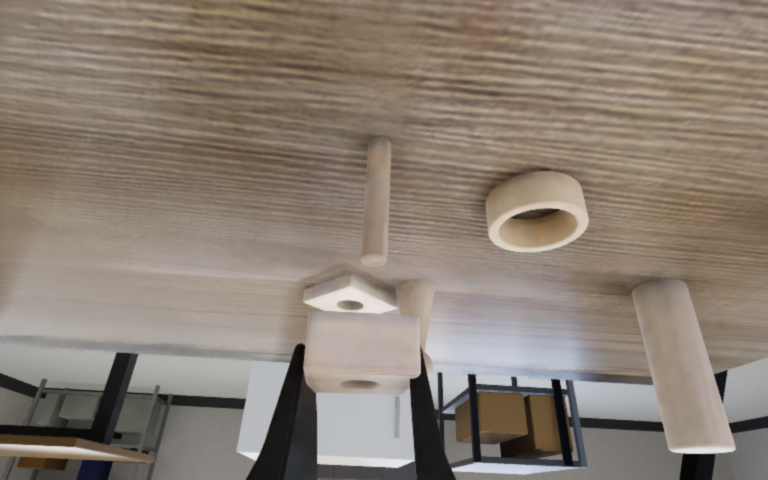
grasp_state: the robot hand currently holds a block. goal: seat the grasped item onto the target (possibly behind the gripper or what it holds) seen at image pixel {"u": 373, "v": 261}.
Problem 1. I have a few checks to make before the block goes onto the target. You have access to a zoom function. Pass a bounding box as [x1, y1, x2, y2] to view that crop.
[260, 170, 500, 410]
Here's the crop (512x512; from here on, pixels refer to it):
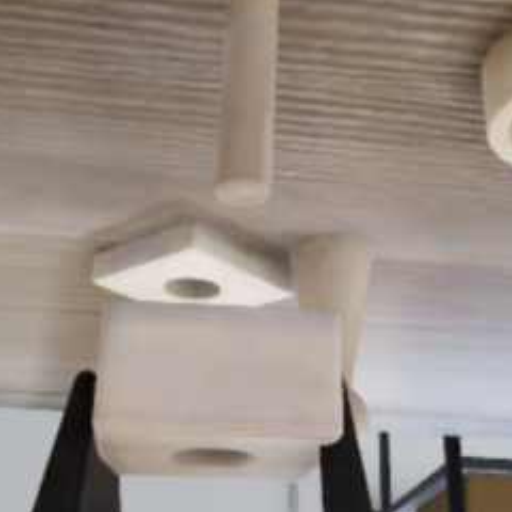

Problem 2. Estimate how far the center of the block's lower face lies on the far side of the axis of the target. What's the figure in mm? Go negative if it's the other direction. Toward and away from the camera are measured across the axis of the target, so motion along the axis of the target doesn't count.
-2.9

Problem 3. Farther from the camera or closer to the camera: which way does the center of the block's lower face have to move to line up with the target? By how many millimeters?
2.9 mm farther

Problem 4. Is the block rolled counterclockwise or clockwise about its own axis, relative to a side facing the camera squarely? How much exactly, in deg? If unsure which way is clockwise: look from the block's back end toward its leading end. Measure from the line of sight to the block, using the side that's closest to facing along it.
4° clockwise

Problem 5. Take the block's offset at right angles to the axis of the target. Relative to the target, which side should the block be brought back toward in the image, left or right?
Right

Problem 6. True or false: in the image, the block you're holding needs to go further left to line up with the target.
False

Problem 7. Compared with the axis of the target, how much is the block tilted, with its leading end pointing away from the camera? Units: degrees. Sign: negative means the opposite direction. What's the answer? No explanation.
-1

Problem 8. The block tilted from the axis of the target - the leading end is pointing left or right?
left

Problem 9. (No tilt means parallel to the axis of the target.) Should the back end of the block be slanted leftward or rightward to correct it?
It should be slanted leftward.

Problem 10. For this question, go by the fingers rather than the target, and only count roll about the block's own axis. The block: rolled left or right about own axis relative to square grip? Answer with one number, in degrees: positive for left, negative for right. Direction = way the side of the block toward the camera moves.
-11

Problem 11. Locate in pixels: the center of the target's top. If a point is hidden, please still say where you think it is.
(242,194)

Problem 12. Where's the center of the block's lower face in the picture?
(215,339)

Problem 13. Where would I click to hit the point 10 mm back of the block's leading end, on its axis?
(213,412)

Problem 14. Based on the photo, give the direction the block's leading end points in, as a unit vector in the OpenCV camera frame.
[0.00, -0.87, 0.49]

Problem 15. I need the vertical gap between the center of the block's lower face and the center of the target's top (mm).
24.0

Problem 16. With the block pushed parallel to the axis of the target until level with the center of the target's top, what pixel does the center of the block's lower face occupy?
(225,184)

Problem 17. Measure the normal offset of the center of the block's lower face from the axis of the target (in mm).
4.0

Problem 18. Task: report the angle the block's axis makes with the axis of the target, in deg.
2
